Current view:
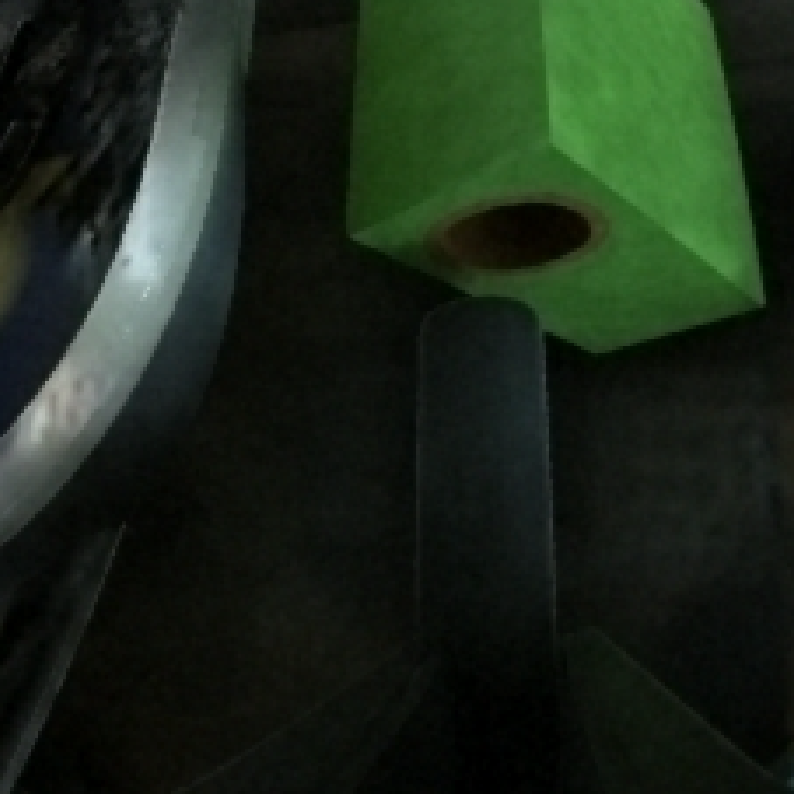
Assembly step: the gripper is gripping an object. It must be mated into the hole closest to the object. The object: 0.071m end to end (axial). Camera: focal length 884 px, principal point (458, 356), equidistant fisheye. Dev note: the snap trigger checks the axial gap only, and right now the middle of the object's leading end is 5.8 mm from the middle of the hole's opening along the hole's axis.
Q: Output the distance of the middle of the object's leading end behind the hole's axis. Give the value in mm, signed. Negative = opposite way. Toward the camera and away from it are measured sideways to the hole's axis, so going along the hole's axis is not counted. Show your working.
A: Leading end at (480, 311), hole at (516, 238)
Gap along the axis ≈ 5.8 mm
Pushed straight in, it lands at (479, 254)
Its miss has a component of 15.0 px away from the viewer
Scale that way ≈ 5.0 px/mm
Offset = 15.0 / 5.0 = 3.0 mm
Answer: 3.0
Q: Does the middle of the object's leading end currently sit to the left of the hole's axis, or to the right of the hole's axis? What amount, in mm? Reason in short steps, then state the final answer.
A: Leading end at (480, 311), hole at (516, 238)
Gap along the axis ≈ 5.8 mm
Pushed straight in, it lands at (479, 254)
Its miss has a component of 37.6 px to the left
Scale that way ≈ 10.83 px/mm
Offset = 37.6 / 10.83 = 3.5 mm
Answer: 3.5 mm left
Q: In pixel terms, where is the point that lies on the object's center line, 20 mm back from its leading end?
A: (484, 530)
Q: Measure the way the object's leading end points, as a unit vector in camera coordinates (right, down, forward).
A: [-0.01, -0.94, 0.35]
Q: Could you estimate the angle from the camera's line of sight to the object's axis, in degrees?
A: 67
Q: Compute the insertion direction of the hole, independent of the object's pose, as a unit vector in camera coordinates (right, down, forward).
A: [-0.01, -0.94, 0.35]
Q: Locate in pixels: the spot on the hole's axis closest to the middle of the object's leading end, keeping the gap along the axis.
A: (518, 296)
